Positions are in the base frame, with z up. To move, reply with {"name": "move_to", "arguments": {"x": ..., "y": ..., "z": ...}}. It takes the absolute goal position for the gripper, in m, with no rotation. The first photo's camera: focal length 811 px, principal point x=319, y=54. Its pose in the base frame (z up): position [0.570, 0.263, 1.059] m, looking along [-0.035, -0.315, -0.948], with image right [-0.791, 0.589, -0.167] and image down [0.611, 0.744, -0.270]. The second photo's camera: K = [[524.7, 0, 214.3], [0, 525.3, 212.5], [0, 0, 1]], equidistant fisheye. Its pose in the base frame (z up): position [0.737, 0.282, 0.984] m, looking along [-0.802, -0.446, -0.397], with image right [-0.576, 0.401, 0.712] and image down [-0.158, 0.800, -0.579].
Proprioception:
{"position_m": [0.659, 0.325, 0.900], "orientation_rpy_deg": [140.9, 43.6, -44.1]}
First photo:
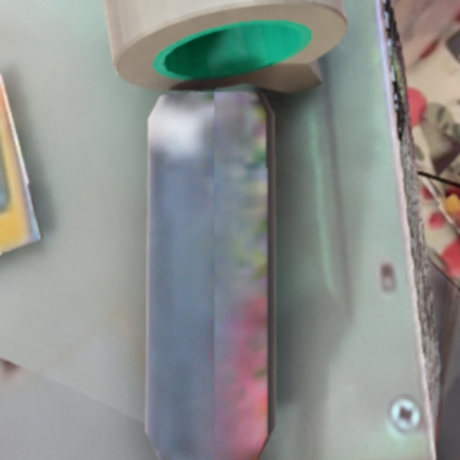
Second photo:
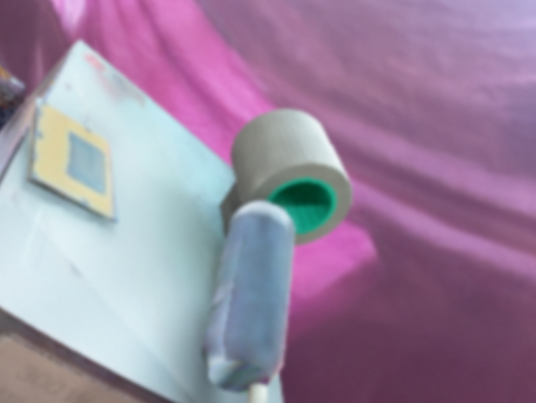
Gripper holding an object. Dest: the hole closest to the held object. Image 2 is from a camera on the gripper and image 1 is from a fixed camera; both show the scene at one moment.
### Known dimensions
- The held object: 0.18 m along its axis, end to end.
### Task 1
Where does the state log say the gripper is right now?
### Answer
[0.659, 0.325, 0.900]

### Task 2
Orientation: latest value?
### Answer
[140.9, 43.6, -44.1]
